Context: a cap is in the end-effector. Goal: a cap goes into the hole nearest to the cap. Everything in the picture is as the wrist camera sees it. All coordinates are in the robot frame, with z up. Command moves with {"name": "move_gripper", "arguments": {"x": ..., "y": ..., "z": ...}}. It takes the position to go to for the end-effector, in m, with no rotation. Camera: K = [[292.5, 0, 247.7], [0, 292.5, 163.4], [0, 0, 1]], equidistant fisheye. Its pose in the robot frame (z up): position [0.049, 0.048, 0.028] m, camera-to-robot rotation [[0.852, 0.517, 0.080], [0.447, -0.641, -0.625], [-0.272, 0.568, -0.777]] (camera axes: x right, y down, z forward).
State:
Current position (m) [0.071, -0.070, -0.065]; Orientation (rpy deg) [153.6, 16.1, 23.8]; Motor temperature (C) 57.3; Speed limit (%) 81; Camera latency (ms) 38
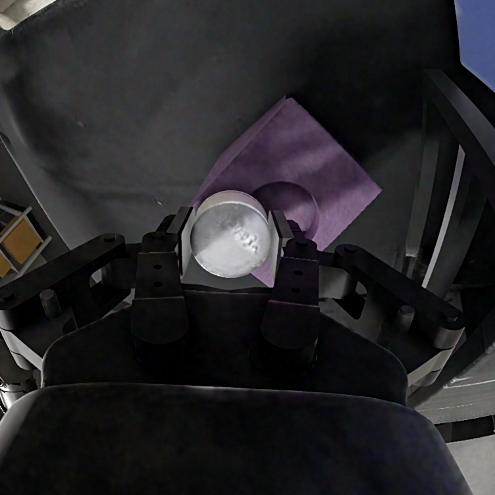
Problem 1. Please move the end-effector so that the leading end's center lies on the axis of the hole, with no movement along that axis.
{"name": "move_gripper", "arguments": {"x": 0.093, "y": -0.056, "z": -0.073}}
